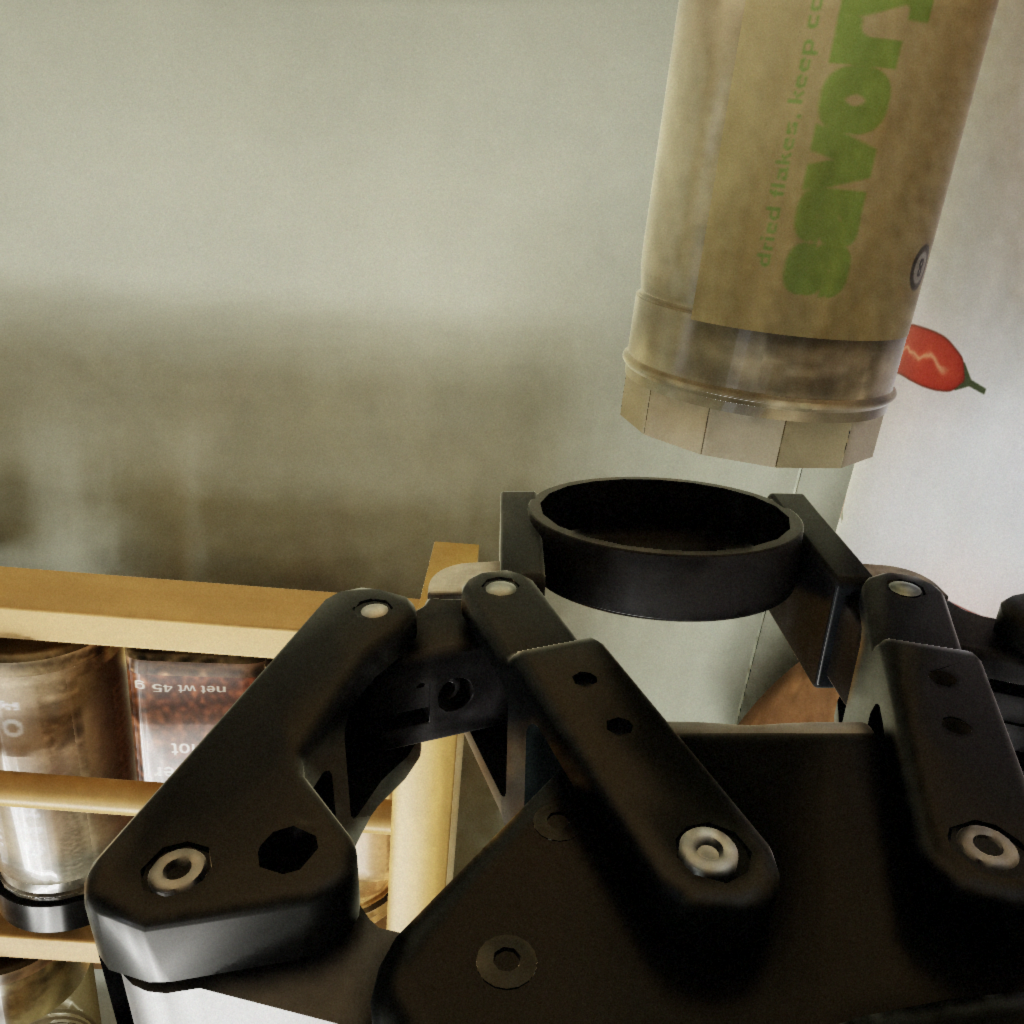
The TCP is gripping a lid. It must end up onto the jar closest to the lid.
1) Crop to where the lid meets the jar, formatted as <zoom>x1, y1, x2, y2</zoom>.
<zoom>320, 200, 940, 820</zoom>
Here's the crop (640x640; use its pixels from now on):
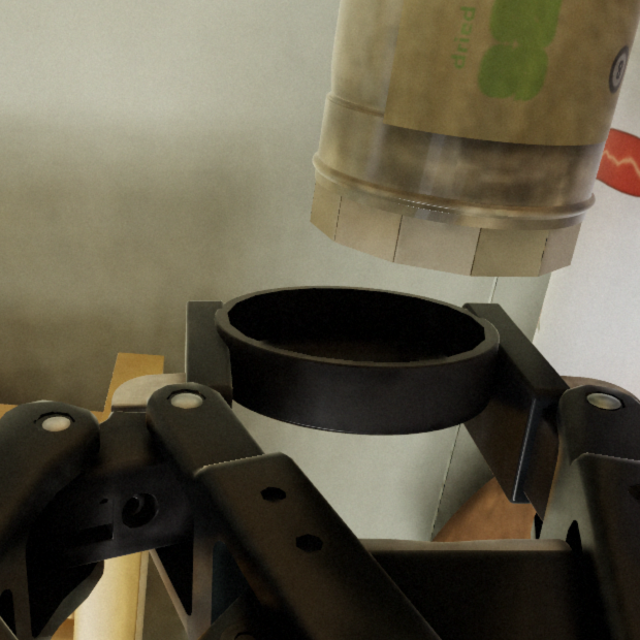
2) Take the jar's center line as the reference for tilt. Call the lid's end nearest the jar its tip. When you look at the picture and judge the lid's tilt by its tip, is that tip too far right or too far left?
The tip is too far left.
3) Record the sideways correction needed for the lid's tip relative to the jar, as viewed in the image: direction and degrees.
Right, 5°
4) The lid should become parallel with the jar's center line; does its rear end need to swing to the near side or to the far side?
far side
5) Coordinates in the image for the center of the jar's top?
(437, 233)
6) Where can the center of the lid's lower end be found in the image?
(353, 320)
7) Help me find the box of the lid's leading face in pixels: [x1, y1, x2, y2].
[215, 285, 498, 367]
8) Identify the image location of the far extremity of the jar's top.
(438, 205)
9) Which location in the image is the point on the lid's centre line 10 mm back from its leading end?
(349, 372)
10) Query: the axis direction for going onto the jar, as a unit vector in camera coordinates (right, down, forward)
[0.09, -0.92, -0.38]
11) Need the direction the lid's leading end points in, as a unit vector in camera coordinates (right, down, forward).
[0.02, -0.96, -0.29]
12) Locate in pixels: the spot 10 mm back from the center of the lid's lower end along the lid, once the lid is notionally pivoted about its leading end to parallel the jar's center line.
(345, 369)
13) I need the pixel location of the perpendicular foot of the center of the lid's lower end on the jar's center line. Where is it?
(418, 325)
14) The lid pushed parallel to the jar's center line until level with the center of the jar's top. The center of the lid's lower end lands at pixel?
(369, 227)
